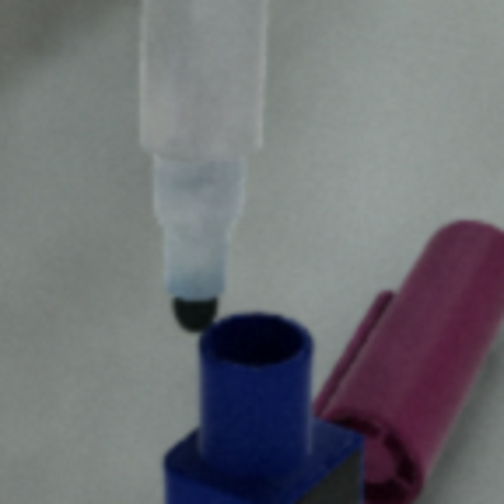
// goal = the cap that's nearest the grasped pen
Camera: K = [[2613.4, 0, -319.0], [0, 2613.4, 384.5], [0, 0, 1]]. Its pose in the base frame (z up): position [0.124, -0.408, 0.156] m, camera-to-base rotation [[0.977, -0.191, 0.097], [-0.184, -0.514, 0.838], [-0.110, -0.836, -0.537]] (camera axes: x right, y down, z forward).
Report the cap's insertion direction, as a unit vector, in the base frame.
[0.00, 0.00, -1.00]
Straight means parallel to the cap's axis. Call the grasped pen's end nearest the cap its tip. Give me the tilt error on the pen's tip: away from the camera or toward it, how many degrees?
Toward the camera, 10°
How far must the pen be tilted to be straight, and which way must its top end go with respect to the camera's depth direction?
10 degrees, top end toward the camera
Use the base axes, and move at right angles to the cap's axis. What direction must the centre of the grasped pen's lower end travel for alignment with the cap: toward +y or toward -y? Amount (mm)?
-y, 1.9 mm
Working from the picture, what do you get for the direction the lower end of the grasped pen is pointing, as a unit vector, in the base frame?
[-0.09, -0.16, -0.98]
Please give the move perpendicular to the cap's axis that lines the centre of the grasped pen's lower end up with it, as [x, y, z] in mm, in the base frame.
[4.4, -1.9, 0.0]
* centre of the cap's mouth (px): (255, 340)
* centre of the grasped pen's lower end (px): (194, 331)
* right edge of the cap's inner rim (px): (303, 340)
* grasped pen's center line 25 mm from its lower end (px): (204, 26)
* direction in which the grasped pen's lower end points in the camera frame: [0.05, 0.92, 0.39]
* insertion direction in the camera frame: [0.11, 0.84, 0.54]
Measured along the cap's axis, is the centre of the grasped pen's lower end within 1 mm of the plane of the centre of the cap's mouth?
yes
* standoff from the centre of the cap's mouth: 0.7 mm
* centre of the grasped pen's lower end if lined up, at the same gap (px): (255, 333)
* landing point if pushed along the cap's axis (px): (194, 338)
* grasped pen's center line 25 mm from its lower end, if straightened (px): (193, 48)
